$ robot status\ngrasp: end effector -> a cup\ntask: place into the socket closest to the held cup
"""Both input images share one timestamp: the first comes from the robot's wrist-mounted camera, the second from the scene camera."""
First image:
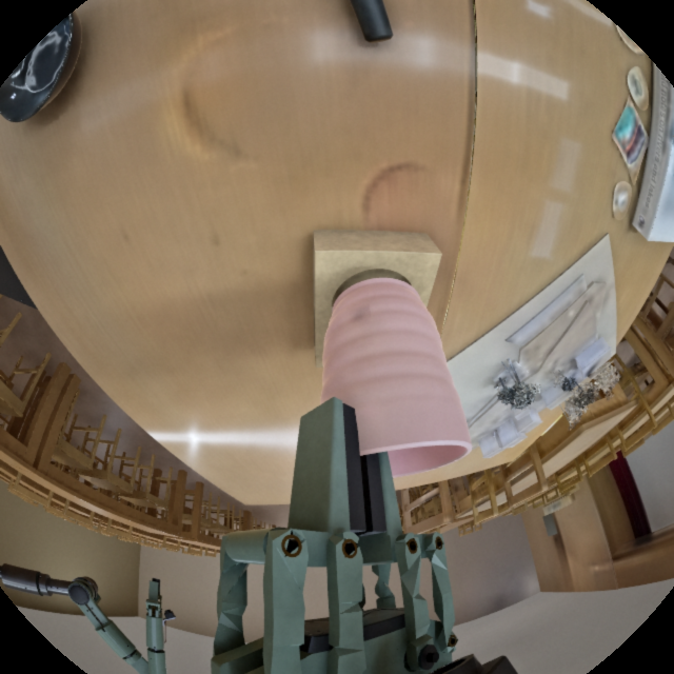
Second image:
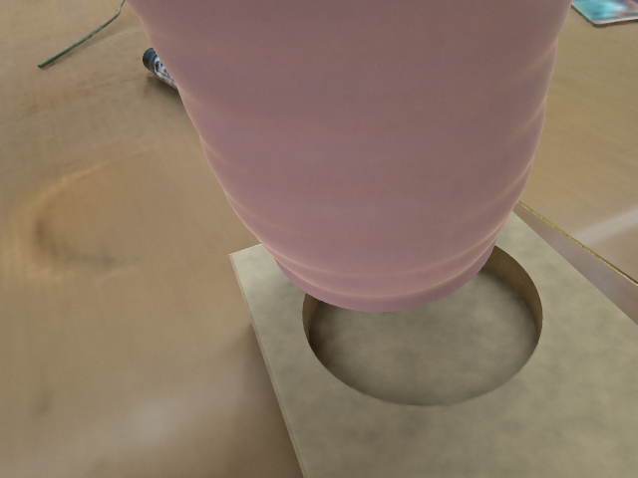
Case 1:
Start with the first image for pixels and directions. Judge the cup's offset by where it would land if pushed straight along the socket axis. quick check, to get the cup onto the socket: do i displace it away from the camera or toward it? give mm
away from the camera, 13.6 mm

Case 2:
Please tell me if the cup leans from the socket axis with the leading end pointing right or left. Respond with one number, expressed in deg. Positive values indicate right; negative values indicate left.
4.7

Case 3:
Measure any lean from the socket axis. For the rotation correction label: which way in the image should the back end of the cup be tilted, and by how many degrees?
Right, 4.7°

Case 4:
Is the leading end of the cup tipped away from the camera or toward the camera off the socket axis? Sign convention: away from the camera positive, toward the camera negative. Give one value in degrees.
-6.6

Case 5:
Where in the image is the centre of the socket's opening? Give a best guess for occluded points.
[373, 304]

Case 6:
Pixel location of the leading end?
[376, 309]

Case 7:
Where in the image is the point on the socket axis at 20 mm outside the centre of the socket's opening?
[379, 322]

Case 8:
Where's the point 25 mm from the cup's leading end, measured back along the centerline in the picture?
[382, 339]

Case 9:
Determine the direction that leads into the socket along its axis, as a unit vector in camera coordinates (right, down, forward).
[-0.09, -0.71, 0.70]

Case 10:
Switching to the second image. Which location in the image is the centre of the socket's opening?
[417, 301]

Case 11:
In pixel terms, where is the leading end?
[379, 220]

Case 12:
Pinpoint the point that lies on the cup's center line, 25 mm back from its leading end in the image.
[375, 146]

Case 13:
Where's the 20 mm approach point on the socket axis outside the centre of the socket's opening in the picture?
[415, 248]

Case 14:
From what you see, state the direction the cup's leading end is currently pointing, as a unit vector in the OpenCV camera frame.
[0.13, 0.65, 0.75]

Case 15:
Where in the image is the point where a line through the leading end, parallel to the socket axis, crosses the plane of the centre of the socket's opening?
[384, 275]

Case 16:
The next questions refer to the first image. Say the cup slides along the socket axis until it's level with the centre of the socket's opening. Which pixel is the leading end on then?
[371, 290]
